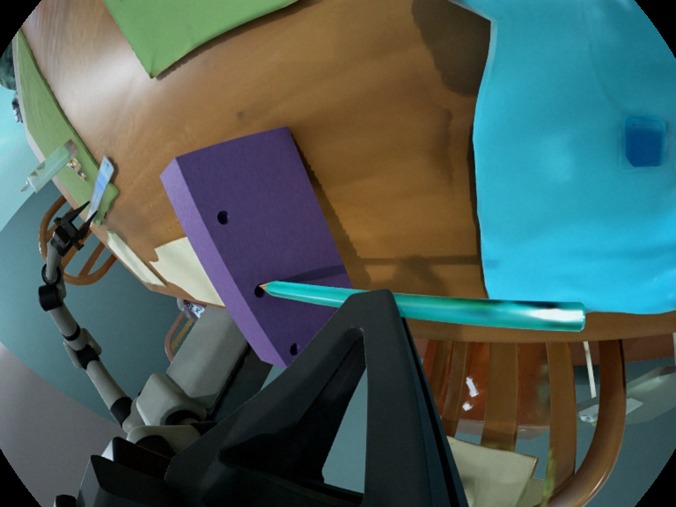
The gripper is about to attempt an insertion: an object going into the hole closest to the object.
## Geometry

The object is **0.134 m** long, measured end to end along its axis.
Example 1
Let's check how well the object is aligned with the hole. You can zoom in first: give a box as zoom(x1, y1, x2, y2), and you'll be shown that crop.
zoom(210, 240, 310, 340)
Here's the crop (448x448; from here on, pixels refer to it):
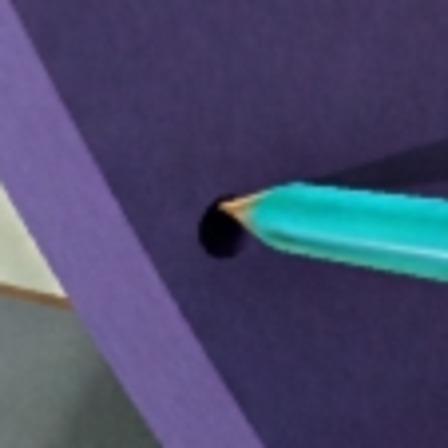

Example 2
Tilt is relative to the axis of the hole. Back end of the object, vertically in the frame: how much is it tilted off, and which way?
4°, down

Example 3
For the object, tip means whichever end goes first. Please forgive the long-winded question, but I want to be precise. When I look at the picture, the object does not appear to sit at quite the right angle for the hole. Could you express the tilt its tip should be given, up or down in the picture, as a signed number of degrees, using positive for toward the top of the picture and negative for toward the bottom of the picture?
-4°

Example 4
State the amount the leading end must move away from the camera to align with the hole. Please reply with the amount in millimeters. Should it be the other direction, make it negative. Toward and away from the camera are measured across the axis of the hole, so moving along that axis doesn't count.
1.6

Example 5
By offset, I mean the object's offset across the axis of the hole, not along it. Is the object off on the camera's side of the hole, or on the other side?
the camera's side

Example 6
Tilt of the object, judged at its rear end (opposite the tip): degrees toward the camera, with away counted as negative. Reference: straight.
4°

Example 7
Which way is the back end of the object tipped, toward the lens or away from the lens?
Toward the lens

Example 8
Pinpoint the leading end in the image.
(221, 205)

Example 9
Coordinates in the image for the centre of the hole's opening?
(227, 227)

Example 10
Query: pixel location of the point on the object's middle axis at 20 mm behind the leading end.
(321, 221)

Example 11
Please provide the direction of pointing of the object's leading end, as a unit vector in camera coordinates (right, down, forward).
[-0.74, 0.01, 0.68]

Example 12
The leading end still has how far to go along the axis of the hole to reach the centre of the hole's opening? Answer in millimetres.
1.1 mm

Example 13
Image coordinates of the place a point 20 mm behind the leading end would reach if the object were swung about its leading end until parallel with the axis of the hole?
(333, 206)

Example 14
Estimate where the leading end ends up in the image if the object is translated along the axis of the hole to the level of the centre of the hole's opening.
(216, 205)

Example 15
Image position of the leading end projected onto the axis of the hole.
(232, 227)
